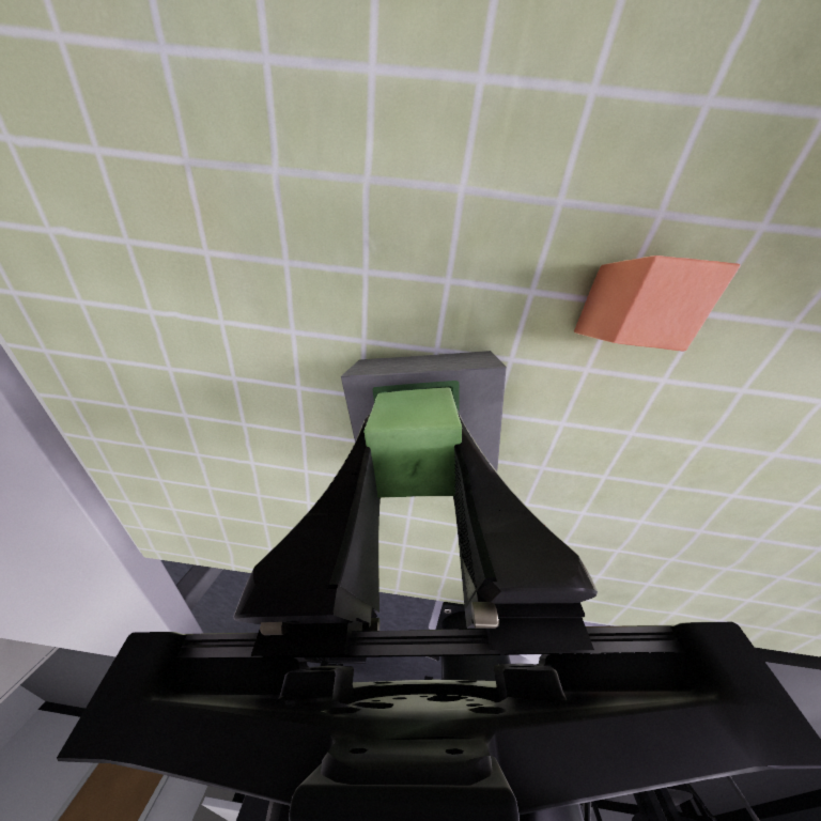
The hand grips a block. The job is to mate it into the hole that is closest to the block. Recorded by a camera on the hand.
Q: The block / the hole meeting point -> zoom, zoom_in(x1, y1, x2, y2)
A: zoom_in(330, 320, 510, 500)
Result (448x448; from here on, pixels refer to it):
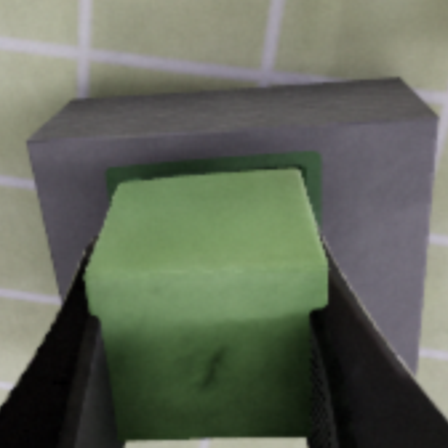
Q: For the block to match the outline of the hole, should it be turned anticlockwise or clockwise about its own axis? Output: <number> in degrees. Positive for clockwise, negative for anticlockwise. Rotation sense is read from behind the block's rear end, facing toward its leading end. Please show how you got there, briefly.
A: Across its leading end, its midline runs from (125, 256) to (299, 249)
Matched to the hole, that would run from (125, 258) to (299, 247)
So it's rolled about 1° clockwise
Answer: -1
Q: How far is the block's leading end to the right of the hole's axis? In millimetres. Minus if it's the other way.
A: -0.9
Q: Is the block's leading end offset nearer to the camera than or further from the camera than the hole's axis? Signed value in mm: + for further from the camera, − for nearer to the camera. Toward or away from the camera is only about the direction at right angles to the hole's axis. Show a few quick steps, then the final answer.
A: Leading end at (212, 253), hole at (216, 252)
Gap along the axis ≈ 12.0 mm
Pushed straight in, it lands at (215, 227)
Its miss has a component of 25.1 px nearer to the camera
Scale that way ≈ 3.96 px/mm
Offset = 25.1 / 3.96 = 6.3 mm
Answer: -6.3
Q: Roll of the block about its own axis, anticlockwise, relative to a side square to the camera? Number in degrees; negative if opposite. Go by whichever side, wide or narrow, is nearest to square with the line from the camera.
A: 3
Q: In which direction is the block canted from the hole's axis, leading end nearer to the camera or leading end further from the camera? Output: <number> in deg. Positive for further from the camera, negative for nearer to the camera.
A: 1
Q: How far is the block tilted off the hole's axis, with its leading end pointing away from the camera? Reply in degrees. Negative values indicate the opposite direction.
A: 1
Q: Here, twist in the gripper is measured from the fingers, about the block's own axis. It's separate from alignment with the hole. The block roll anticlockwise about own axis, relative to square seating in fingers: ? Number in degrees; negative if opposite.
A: -1
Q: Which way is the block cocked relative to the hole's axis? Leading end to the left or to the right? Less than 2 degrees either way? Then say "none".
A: left
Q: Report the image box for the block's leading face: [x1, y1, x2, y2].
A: [114, 168, 300, 327]
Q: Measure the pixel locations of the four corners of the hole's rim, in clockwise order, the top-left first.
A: (116, 174), (306, 165), (308, 323), (139, 327)
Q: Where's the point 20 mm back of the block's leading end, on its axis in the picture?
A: (211, 307)
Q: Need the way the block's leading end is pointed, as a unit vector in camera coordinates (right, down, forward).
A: [0.02, -0.43, 0.90]
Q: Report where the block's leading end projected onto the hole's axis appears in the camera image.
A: (212, 280)
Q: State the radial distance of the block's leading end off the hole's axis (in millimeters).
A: 6.4 mm
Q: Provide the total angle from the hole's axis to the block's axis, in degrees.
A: 4 degrees
